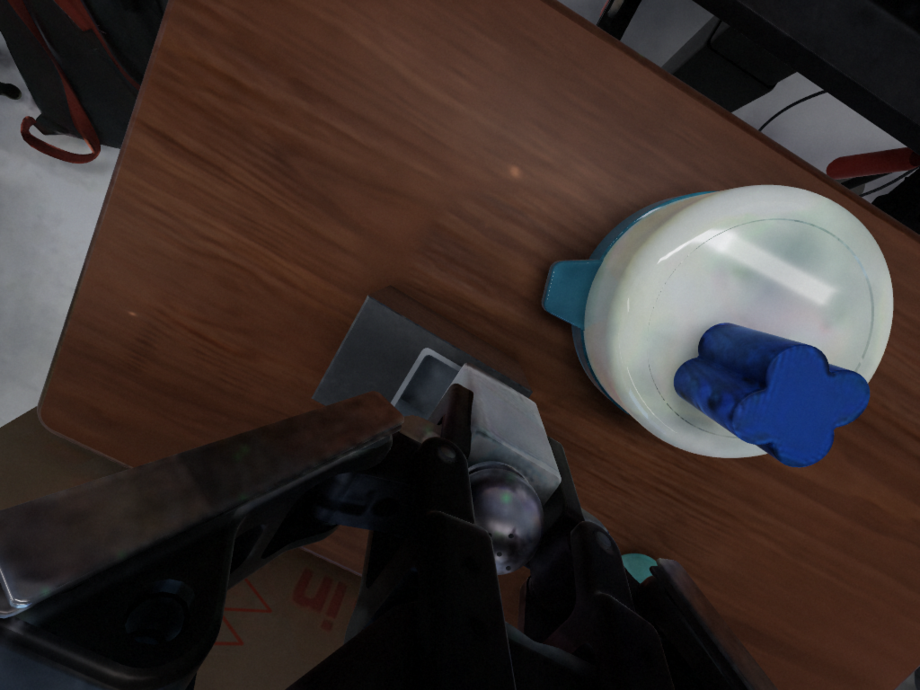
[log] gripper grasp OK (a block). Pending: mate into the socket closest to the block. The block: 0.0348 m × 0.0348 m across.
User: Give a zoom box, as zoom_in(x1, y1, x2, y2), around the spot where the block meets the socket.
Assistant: zoom_in(350, 280, 710, 640)
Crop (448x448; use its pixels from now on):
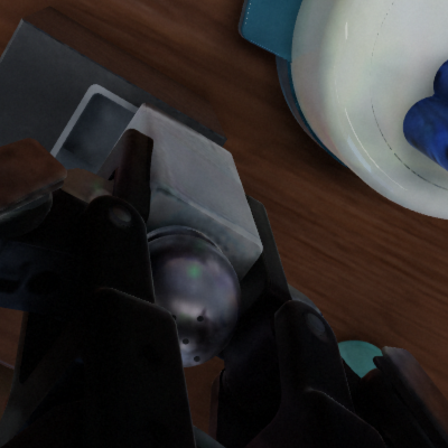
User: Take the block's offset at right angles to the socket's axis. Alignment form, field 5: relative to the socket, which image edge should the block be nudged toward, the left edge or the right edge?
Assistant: Left edge
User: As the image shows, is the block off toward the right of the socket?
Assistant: Yes
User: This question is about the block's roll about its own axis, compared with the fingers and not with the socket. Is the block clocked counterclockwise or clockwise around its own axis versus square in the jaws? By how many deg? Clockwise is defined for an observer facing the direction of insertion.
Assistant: Clockwise, 1 degree
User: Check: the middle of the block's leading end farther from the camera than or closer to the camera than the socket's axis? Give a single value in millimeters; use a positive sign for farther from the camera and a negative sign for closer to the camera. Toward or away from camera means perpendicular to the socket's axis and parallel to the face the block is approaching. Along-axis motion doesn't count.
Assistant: -4.8
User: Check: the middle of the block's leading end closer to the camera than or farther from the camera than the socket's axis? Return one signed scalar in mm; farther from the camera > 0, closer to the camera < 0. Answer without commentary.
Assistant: -4.8
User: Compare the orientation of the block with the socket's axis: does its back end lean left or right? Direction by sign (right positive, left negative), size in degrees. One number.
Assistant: 1
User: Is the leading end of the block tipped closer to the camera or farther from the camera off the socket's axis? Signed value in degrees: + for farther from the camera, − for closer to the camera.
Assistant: 1
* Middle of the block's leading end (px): (160, 168)
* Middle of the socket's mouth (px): (114, 159)
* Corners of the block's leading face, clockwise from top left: (144, 98), (233, 153), (175, 234), (88, 183)
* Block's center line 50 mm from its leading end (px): (172, 251)
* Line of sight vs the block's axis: 23 degrees
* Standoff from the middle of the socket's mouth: 17.5 mm
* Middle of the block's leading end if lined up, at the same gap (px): (111, 179)
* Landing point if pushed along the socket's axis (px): (159, 149)
